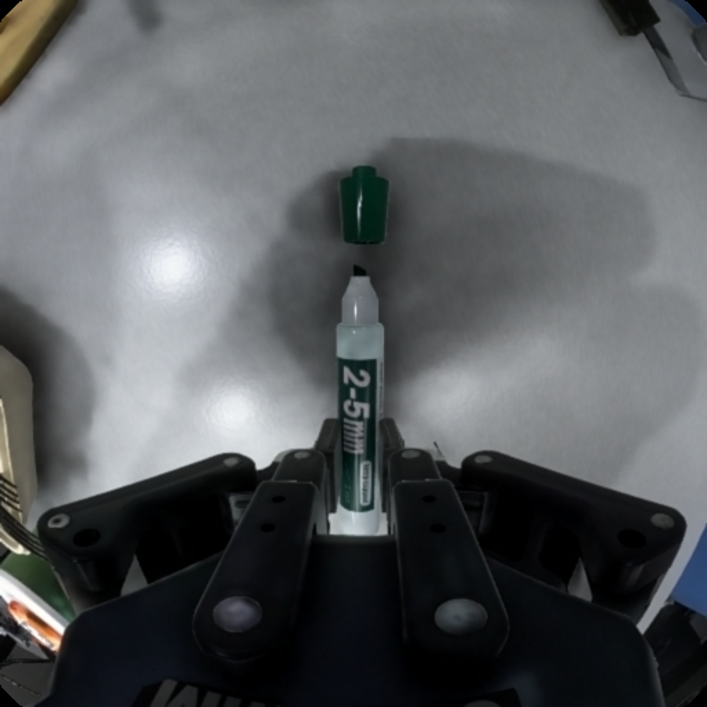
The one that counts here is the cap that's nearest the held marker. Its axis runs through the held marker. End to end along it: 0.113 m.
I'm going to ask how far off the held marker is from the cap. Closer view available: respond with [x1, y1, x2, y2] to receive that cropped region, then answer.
[280, 200, 420, 340]
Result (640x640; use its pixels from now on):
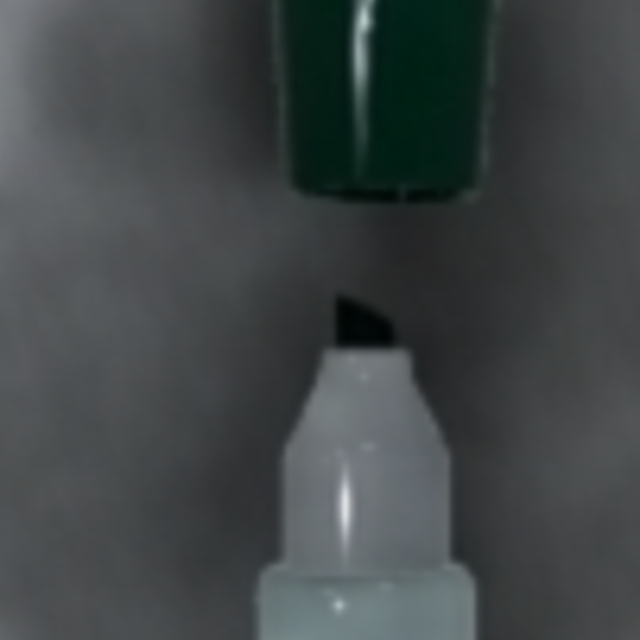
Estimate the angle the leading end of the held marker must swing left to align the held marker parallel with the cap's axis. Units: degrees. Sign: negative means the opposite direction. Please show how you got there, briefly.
Leading end at (353, 293)
20 mm back along its center line: (355, 544)
If it were straight, that would be at (352, 542)
The difference has a component of 2.9 px right
At about 12.47 px/mm, that's 2.9 / 12.47 = 0.2 mm
Its back end leans asin(0.2 / 20) = 1° that way, so its leading end points left
Final answer: -1
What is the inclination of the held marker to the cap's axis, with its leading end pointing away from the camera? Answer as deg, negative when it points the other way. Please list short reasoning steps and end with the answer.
If it were straight, the held marker would be seen about 89° from end-on
It's seen about 85° from end-on
Its back end leans 89 - 85 = 4° toward the camera, so its leading end points away from the camera
Final answer: 4
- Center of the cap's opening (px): (383, 195)
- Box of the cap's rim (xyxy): [298, 188, 469, 201]
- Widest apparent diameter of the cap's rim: 171 px
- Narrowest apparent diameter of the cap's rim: 13 px
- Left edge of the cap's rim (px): (298, 195)
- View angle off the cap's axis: 86°
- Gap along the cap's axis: 7.9 mm
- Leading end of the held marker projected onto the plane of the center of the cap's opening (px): (354, 195)
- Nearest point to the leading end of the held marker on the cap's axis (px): (383, 293)
